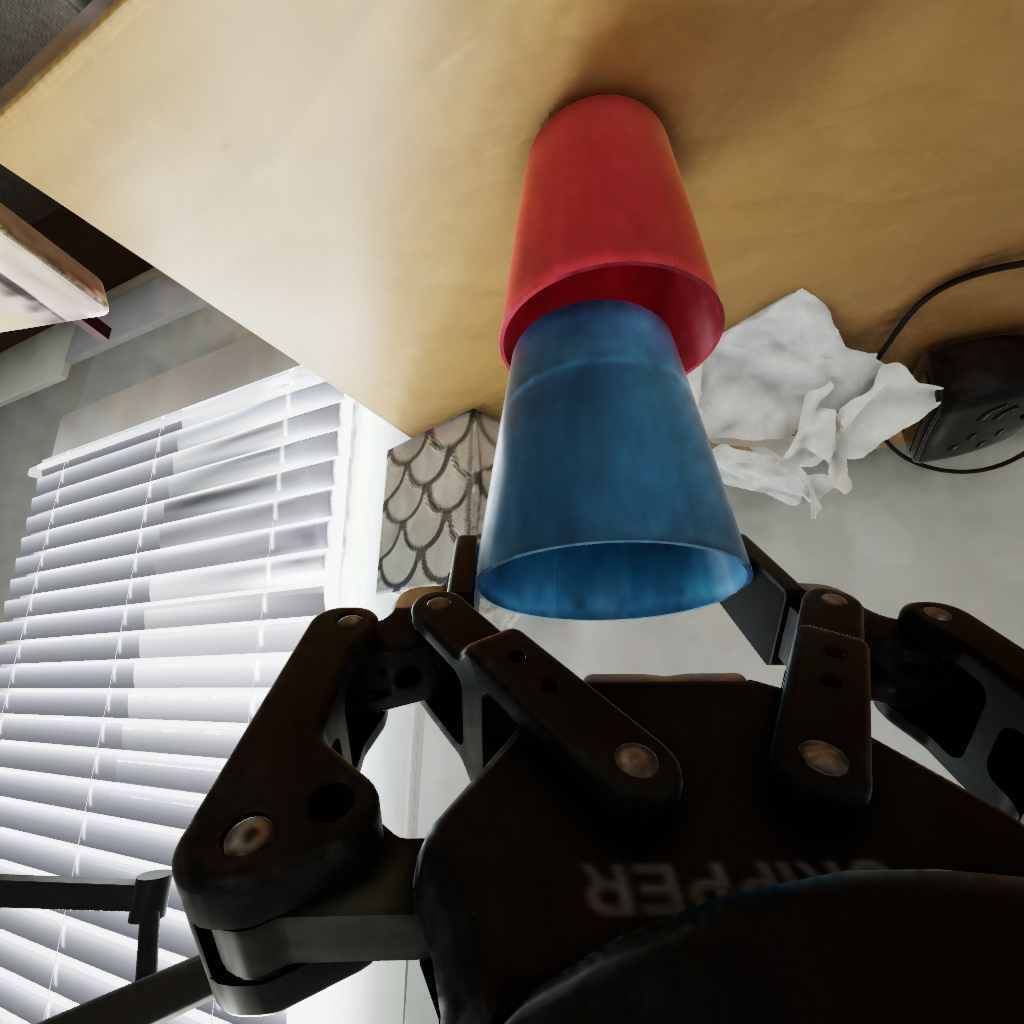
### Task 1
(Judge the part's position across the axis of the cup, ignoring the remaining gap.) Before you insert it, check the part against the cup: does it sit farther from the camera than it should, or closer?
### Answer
Farther
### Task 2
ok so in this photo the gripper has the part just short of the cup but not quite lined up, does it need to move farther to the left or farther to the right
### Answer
farther to the right
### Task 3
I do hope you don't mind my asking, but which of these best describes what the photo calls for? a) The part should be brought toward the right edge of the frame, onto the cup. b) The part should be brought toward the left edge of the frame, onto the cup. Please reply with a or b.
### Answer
a
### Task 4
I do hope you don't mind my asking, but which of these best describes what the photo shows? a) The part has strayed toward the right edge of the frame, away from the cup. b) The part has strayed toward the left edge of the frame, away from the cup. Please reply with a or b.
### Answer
b
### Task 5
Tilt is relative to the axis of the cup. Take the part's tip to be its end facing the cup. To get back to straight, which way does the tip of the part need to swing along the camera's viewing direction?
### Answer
Toward the camera
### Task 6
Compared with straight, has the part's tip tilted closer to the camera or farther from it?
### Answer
Farther from the camera.
